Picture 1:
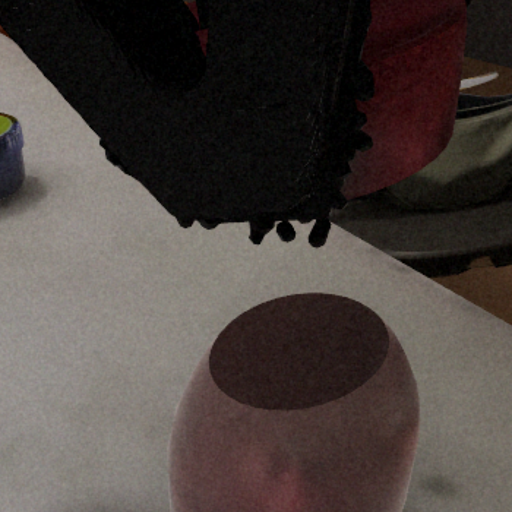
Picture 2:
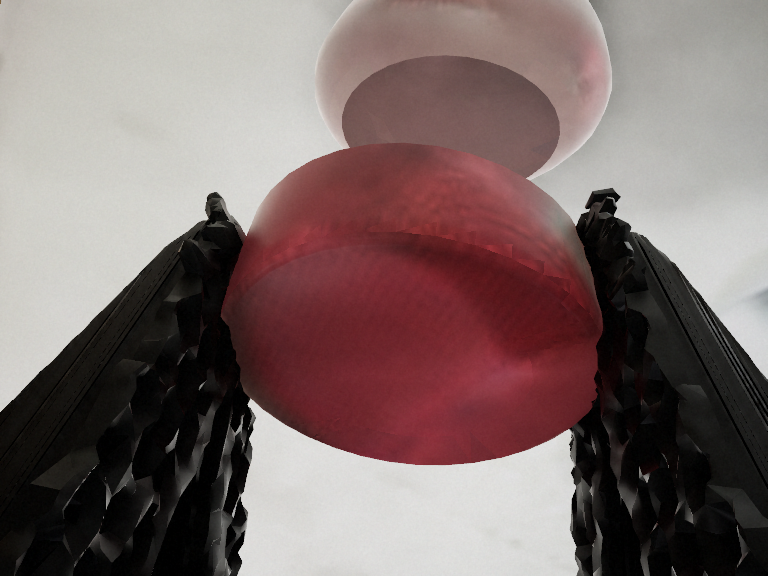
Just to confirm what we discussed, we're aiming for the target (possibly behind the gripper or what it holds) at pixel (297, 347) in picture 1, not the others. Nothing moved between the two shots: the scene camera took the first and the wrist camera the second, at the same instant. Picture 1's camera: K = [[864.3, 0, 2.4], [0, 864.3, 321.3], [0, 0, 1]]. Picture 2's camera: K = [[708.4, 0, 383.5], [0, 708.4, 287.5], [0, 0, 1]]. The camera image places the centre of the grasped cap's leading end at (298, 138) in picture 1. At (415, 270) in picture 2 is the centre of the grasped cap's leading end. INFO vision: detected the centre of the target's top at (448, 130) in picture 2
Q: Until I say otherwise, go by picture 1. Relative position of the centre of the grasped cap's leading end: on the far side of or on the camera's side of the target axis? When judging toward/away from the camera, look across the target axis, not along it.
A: far side
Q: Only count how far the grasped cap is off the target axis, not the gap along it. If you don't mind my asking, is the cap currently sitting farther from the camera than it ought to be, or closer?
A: farther
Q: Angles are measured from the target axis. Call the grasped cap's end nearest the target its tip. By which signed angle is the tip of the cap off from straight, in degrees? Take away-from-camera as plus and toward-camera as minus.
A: +4°
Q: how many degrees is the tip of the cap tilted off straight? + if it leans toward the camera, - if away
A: -4°
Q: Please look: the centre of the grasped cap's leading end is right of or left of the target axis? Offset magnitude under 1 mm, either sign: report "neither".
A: neither
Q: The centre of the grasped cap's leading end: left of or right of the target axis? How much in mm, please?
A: 0.3 mm left
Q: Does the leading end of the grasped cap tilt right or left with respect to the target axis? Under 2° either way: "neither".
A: neither
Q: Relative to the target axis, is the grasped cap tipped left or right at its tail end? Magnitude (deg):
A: 0°
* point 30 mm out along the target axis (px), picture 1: (301, 110)
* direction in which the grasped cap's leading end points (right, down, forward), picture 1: [0.18, 0.82, 0.55]
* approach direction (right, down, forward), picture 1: [0.15, 0.86, 0.49]
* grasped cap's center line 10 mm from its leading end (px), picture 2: (408, 340)
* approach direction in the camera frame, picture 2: [0.17, -0.68, 0.72]
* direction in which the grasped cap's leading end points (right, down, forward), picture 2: [0.10, -0.66, 0.74]
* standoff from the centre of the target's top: 26.7 mm
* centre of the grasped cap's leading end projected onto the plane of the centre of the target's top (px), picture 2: (444, 133)
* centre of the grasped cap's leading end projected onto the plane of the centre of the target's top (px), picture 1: (294, 344)
